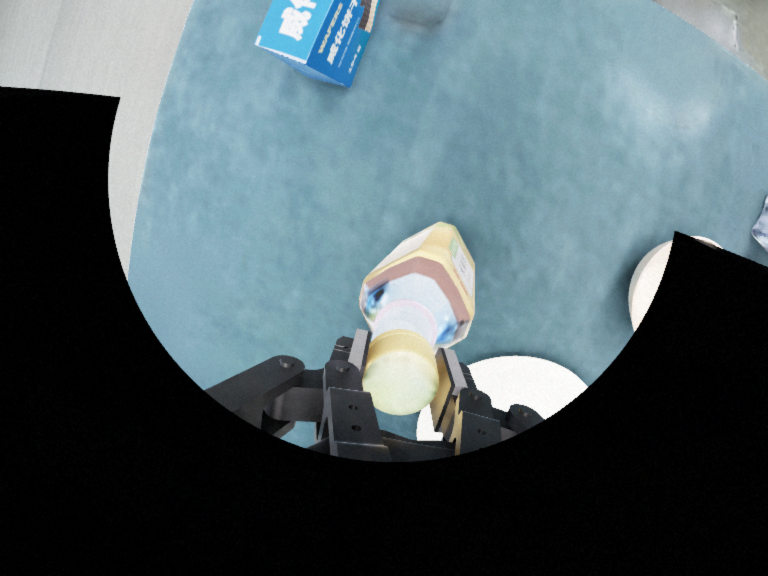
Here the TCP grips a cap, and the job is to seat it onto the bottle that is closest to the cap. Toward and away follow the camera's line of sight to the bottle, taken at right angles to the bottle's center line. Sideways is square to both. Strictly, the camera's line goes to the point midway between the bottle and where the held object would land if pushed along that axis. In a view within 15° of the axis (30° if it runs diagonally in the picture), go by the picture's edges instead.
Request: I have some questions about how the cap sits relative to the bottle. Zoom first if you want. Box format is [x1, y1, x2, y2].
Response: [330, 290, 460, 420]
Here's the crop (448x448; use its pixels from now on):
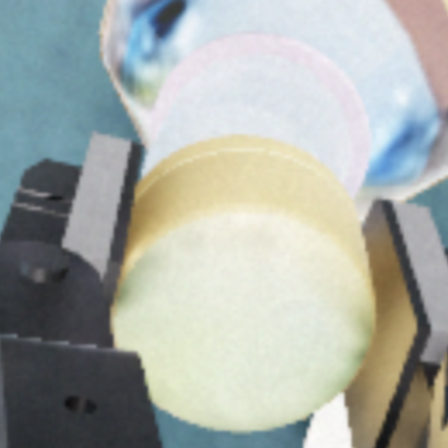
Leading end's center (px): (239, 245)
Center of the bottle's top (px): (234, 194)
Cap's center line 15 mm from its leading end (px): (241, 302)
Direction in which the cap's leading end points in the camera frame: [0.02, -0.29, 0.96]
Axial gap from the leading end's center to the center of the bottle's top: 12.5 mm
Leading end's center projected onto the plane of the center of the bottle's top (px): (256, 206)
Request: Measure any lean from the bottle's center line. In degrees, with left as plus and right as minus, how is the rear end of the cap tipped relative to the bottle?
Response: -12°
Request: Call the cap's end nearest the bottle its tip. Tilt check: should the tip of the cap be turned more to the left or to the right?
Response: right
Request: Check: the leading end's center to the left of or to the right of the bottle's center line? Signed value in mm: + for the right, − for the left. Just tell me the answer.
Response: 3.5
